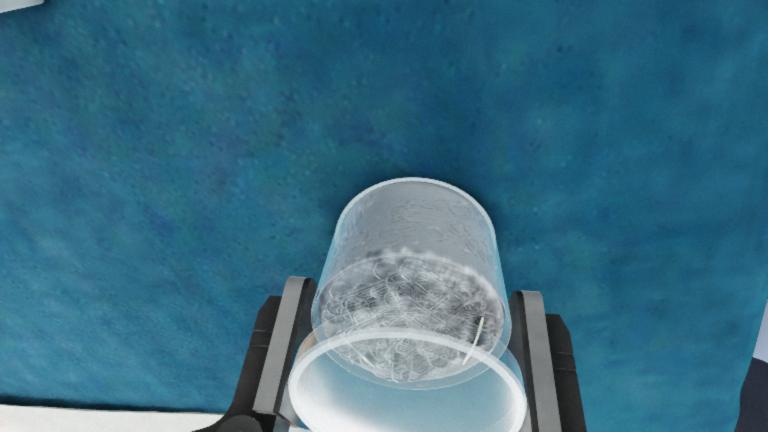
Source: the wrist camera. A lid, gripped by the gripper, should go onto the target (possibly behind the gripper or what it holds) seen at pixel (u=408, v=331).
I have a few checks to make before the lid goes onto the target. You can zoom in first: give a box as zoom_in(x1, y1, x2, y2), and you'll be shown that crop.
zoom_in(210, 62, 580, 432)
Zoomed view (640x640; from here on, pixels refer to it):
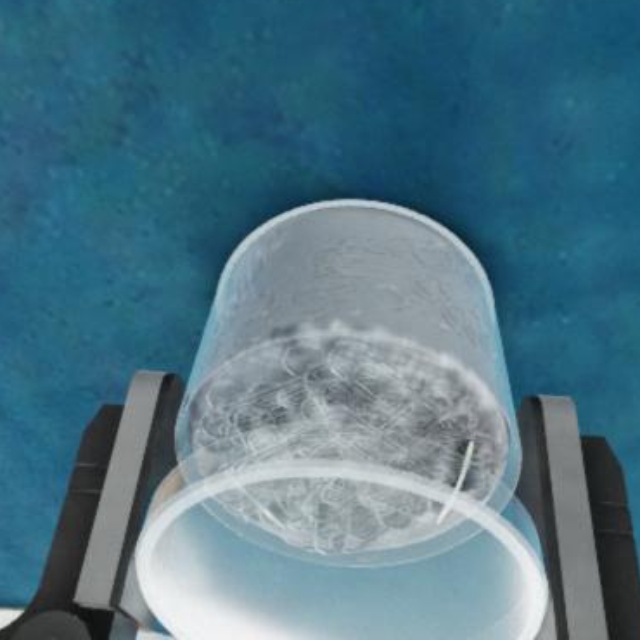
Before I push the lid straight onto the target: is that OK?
Not yet. Shift the lid 3 mm toward the viewer. Then guide it straight on.
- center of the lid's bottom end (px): [338, 557]
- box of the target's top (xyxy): [172, 333, 521, 569]
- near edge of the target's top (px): [352, 332]
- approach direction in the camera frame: [0.09, -0.57, 0.82]
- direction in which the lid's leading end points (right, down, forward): [0.11, -0.58, 0.81]
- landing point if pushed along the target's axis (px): [343, 477]
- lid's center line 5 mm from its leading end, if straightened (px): [336, 587]
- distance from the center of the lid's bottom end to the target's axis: 3 mm
